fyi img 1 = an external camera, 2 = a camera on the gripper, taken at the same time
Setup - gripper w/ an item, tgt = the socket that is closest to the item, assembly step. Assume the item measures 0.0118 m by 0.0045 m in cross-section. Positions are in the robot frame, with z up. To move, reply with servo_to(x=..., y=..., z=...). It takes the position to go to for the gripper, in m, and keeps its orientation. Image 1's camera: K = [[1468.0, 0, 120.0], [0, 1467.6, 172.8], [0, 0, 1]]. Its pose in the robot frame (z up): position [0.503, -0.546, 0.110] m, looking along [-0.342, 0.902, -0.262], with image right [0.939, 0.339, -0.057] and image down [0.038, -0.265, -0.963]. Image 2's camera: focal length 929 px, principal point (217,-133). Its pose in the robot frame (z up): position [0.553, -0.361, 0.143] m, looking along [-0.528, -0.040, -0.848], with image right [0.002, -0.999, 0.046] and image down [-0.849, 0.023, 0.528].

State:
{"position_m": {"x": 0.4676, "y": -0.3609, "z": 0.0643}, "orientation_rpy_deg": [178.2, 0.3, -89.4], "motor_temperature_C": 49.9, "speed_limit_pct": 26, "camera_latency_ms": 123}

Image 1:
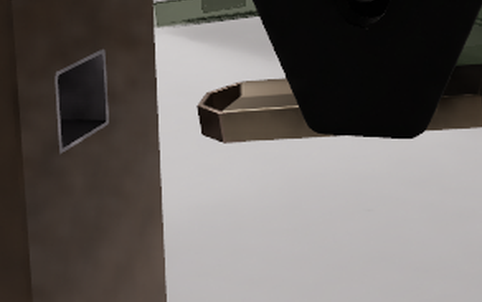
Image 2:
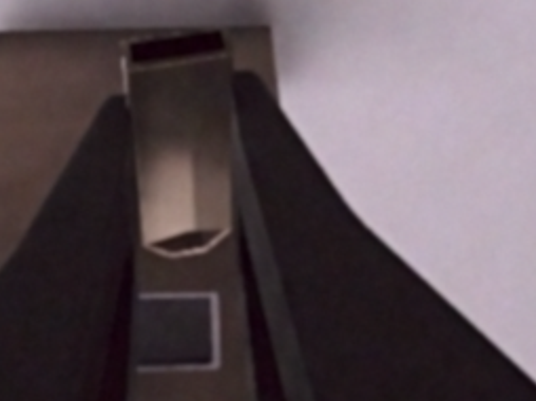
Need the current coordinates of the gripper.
{"x": 0.4676, "y": -0.3609, "z": 0.0643}
